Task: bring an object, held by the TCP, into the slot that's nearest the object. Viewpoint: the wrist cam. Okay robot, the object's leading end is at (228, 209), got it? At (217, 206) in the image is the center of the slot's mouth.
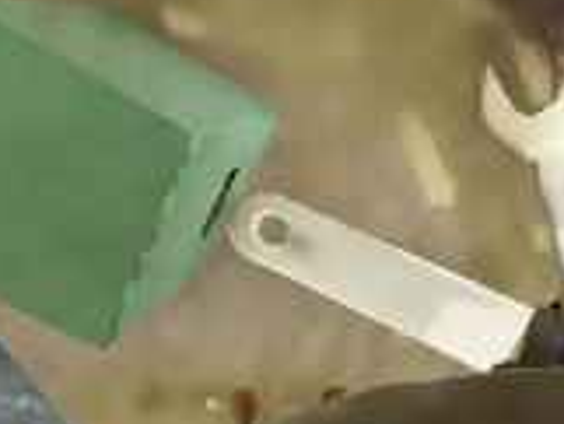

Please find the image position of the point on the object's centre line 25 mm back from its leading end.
(338, 260)

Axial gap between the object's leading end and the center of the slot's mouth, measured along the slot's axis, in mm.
1 mm

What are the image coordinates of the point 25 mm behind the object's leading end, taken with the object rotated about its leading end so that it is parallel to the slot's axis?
(334, 268)

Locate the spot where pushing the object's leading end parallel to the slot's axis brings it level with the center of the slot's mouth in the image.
(223, 206)

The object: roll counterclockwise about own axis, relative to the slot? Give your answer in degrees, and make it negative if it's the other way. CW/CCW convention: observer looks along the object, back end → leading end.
-14

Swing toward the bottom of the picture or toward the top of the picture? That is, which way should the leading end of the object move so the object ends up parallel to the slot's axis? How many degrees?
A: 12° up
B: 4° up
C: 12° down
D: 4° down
B

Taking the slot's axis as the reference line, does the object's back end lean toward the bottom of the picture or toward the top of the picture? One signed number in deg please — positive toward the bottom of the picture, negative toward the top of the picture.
-4

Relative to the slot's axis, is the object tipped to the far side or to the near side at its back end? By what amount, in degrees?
1° to the near side

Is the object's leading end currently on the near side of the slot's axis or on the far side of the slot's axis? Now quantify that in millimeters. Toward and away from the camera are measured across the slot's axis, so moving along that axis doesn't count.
Unclear from this view: somewhere between 1 mm to the far side and 15 mm to the far side. A closer look or another angle would help.
